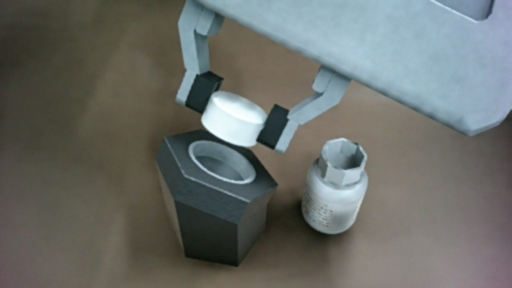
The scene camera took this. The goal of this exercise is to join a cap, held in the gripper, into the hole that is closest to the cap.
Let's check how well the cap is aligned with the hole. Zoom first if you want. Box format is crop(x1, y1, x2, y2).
crop(120, 60, 270, 210)
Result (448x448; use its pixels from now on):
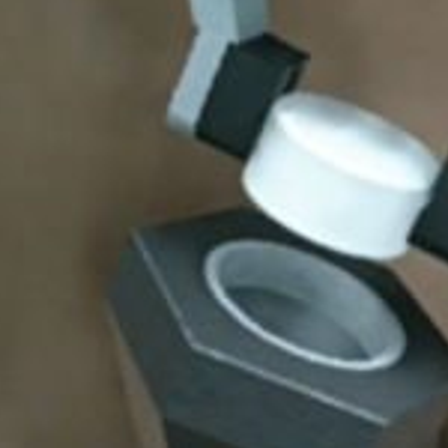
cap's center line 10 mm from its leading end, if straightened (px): (351, 158)
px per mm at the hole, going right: 5.8
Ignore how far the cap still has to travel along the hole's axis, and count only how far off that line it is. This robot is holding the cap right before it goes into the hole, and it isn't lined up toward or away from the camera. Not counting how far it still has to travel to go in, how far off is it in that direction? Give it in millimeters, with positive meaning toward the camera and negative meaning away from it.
+4 mm
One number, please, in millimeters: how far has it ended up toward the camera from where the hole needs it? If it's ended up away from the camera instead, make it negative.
+4 mm
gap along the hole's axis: 0.019 m
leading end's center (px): (326, 210)
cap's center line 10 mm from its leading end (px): (350, 157)
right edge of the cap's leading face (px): (407, 248)
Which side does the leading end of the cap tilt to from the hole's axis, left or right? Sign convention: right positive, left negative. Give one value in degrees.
1
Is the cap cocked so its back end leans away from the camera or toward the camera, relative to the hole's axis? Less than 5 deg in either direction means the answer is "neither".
neither
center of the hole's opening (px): (307, 301)
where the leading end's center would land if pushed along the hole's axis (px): (283, 301)
